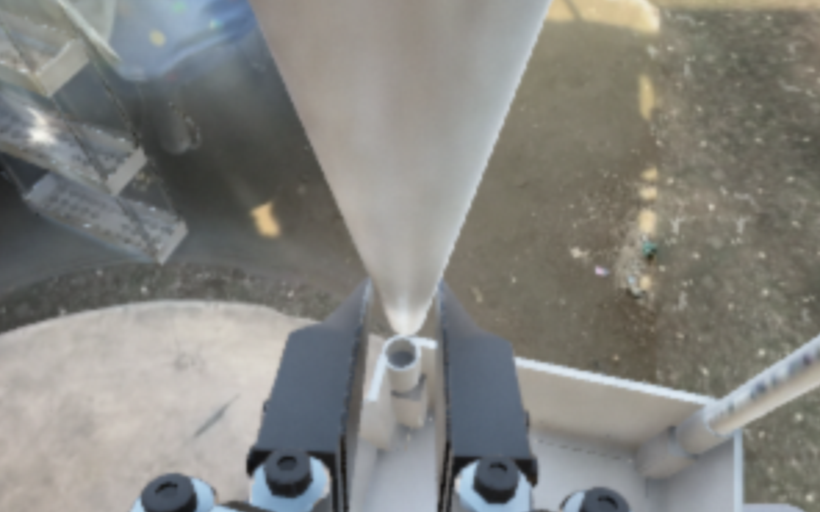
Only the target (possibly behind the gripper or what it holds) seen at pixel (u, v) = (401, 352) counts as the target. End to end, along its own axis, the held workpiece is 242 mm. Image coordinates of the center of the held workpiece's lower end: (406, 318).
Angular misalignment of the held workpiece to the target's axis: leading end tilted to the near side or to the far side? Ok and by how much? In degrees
Far side, 22°

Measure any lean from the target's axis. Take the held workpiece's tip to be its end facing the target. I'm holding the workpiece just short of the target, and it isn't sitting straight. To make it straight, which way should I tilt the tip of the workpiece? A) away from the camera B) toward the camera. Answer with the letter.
B

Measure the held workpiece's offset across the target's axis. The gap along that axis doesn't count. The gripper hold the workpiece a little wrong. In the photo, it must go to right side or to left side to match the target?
Left side

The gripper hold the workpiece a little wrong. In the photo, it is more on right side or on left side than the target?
Right side

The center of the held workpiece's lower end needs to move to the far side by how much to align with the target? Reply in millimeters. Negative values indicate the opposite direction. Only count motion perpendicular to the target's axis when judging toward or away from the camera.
-0.1

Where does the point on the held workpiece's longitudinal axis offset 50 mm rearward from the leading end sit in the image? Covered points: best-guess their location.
(406, 307)

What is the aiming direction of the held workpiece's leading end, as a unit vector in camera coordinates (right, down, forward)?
[-0.06, 0.02, 1.00]

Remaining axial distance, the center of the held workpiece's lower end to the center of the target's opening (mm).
Can't tell exactly from this far: roughly 29 to 58 mm. A closer look would settle it.

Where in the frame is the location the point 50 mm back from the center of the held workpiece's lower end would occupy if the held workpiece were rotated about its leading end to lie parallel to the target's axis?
(405, 253)

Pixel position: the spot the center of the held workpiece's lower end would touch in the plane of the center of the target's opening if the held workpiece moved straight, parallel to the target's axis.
(406, 352)
